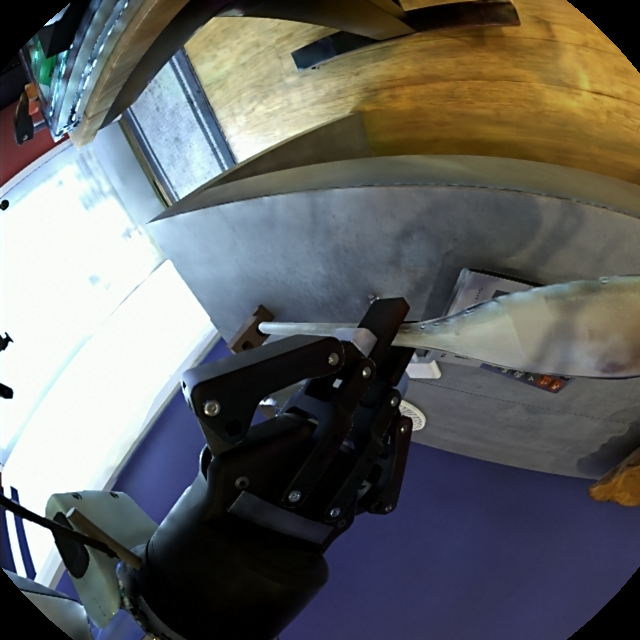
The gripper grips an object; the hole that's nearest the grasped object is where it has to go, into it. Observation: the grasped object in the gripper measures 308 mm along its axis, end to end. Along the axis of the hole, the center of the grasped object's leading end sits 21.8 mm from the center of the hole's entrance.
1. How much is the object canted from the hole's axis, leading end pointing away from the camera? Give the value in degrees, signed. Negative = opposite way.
-6

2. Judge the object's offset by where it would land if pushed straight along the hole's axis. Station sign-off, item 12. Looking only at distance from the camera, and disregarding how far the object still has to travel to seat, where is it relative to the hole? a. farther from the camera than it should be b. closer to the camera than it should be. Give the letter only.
b

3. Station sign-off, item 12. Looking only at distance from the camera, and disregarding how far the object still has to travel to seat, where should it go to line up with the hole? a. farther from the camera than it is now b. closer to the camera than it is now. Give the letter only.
a

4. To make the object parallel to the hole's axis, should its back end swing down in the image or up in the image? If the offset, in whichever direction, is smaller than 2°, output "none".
none

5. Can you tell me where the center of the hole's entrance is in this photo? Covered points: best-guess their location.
[262, 330]

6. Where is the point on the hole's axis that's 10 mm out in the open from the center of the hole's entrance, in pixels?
[264, 330]

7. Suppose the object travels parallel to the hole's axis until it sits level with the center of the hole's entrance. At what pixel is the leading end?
[257, 328]
